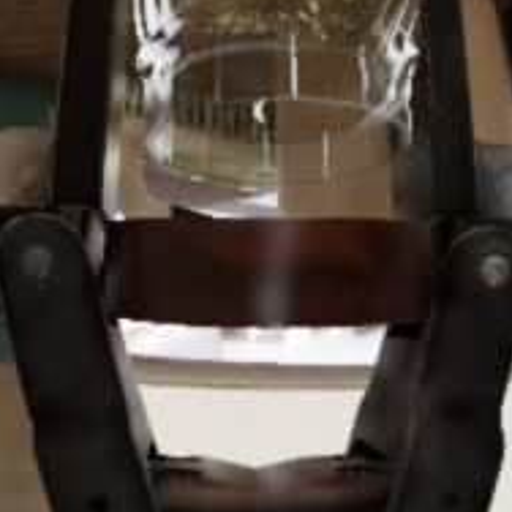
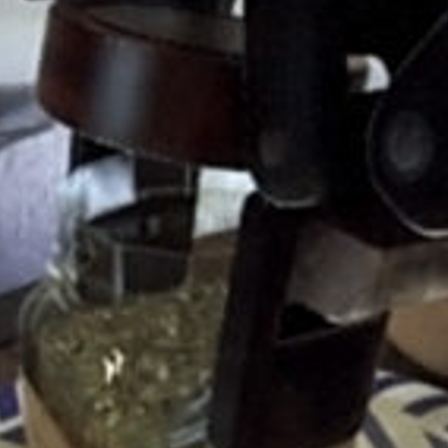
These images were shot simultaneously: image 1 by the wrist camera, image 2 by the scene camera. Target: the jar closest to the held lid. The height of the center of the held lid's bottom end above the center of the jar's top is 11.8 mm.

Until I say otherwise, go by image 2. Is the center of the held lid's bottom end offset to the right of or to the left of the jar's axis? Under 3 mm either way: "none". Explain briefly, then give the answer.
Leading end at (193, 119), jar at (189, 194)
Gap along the axis ≈ 11.8 mm
Pushed straight on, it lands at (192, 200)
Its miss has a component of 3.6 px to the right
Scale that way ≈ 7.19 px/mm
Offset = 3.6 / 7.19 = 0.5 mm
Final answer: none
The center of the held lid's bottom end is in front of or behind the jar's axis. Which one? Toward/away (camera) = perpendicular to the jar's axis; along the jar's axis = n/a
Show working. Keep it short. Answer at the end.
Image 2: leading end at (193, 119), jar at (189, 194)
Image 1: leading end at (267, 228), jar at (279, 147)
Let g be the gap along the axis, d the offset away from image 2's camera, and s the offset to the right in image 2
s ≈ 0.5 mm
In image 2 it looks 10.0 mm out along the axis: 0.91 g + 0.42 d = 10.0
In image 1 it looks -1.8 mm across the axis (right is positive): 0.8 d - 0.6 s = -1.8
Solving: g = 11.9 mm, d = -1.9 mm
Final answer: in front
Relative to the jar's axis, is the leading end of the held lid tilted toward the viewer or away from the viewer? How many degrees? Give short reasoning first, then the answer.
If it were straight, the held lid would be seen about 70° from end-on
It's seen about 76° from end-on
Its rear end leans 76 - 70 = 6° away from the viewer, so its leading end points toward the viewer
Final answer: toward, 6°
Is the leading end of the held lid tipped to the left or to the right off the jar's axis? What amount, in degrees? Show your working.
Leading end at (193, 119)
10 mm back along its center line: (207, 46)
If it were straight, that would be at (195, 47)
The difference has a component of 11.7 px to the right
At about 7.61 px/mm, that's 11.7 / 7.61 = 1.5 mm
Its rear end leans asin(1.5 / 10) = 9° that way, so its leading end points to the left
Final answer: left, 9°
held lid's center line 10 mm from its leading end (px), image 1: (267, 302)
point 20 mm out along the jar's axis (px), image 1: (282, 289)
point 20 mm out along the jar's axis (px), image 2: (191, 56)
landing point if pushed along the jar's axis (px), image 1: (266, 145)
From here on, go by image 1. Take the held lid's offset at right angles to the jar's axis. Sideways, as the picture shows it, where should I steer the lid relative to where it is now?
Further right
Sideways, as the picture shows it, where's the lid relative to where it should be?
Too far left
